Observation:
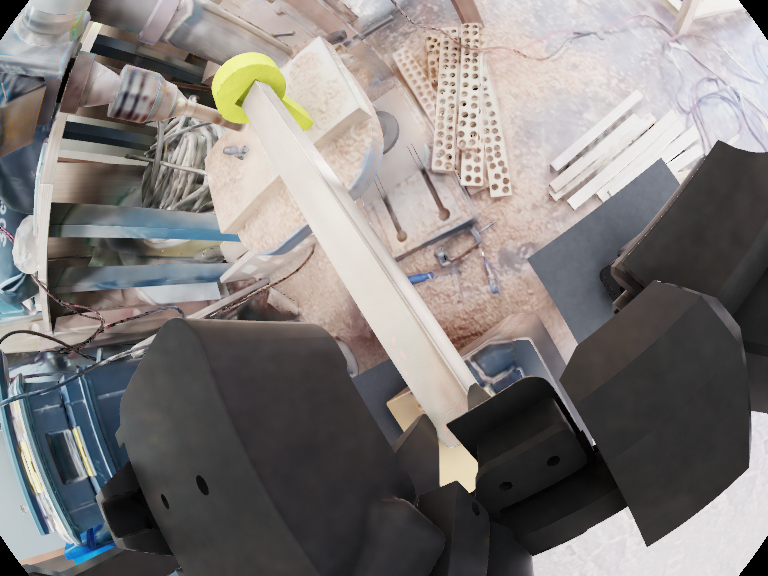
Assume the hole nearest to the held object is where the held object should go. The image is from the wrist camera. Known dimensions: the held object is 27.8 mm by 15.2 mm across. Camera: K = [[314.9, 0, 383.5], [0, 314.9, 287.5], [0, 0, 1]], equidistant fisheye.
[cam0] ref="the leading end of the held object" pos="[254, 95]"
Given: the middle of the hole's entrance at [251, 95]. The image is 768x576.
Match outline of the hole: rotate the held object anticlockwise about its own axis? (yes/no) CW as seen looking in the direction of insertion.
no

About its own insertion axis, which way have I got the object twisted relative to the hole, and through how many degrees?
Counterclockwise, through 11 degrees.

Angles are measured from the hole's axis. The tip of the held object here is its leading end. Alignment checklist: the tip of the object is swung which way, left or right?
left

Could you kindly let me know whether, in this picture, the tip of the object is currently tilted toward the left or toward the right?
The tip is tilted toward the left.

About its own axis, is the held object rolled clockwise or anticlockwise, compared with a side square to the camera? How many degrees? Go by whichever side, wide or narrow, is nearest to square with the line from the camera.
anticlockwise, 34°

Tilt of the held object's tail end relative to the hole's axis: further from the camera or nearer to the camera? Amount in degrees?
nearer, 3°

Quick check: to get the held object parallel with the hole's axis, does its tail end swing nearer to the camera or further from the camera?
further
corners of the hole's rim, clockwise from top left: [255, 78], [269, 86], [248, 110], [234, 104]
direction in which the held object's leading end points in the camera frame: [-0.53, -0.81, 0.26]
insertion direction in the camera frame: [-0.49, -0.85, 0.21]
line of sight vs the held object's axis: 33°
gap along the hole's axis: 4 mm
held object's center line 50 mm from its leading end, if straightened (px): [270, 126]
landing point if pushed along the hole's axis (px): [253, 93]
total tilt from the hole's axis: 4°
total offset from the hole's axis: 3 mm
